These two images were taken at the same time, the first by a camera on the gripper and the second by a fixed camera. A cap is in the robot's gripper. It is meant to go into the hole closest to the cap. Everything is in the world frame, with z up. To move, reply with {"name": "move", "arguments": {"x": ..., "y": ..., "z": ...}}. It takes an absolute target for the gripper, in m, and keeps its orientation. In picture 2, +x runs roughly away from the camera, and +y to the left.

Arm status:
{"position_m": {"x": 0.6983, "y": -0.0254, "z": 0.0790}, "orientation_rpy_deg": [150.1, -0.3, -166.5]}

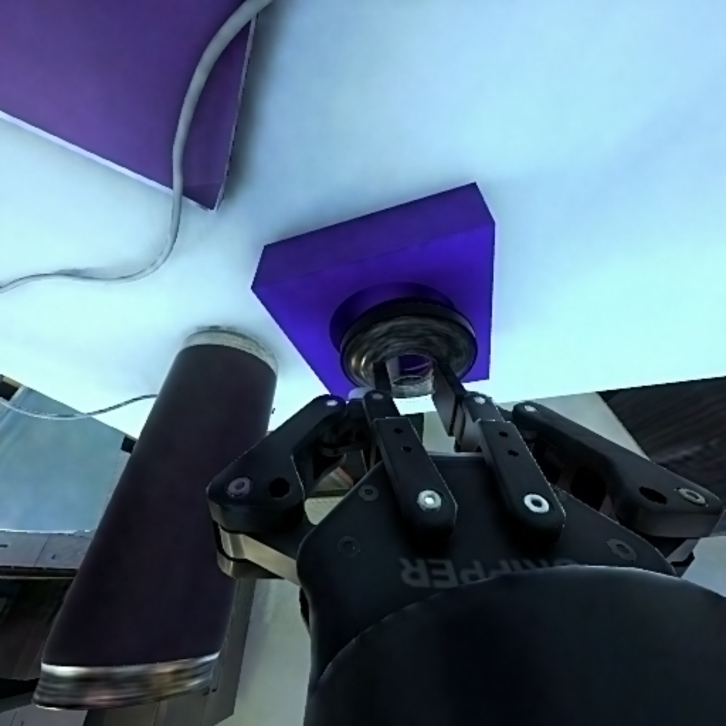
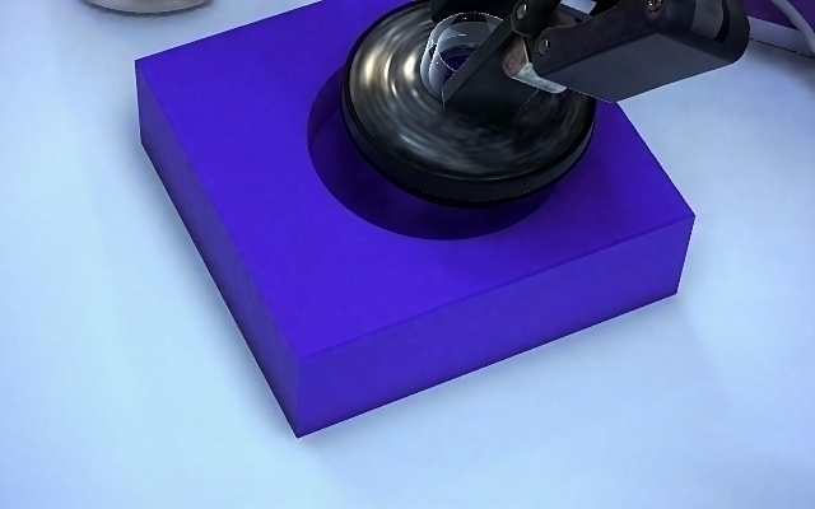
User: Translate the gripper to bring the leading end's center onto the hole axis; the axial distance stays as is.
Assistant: {"name": "move", "arguments": {"x": 0.7017, "y": -0.0173, "z": 0.0790}}
